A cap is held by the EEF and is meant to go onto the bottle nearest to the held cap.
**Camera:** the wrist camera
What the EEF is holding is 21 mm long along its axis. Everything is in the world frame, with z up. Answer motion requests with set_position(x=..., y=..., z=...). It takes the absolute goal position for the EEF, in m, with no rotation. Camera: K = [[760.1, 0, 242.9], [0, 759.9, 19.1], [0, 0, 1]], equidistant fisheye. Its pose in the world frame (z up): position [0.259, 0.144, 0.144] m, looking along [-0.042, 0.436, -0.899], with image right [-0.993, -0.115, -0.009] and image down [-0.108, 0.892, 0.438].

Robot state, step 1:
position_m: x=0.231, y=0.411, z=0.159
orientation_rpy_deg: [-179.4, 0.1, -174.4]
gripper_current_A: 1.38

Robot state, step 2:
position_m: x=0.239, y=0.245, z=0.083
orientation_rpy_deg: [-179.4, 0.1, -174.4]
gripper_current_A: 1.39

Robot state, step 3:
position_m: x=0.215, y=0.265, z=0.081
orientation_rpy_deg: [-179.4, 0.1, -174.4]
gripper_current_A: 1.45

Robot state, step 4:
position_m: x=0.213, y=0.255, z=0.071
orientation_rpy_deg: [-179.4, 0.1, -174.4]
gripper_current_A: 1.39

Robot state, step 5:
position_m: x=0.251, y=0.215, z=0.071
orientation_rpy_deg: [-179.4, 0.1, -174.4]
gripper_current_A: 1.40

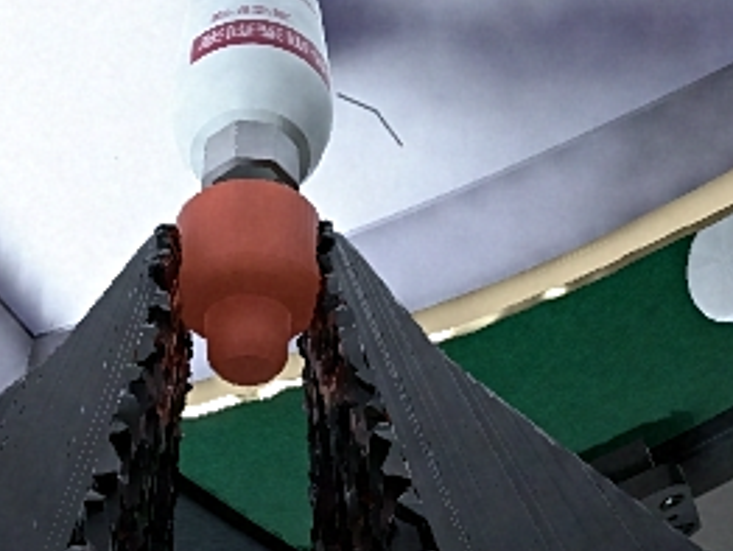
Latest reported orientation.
[-179.4, 0.1, -174.4]
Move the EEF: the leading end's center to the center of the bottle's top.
set_position(x=0.251, y=0.217, z=0.062)
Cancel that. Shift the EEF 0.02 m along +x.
set_position(x=0.271, y=0.215, z=0.071)
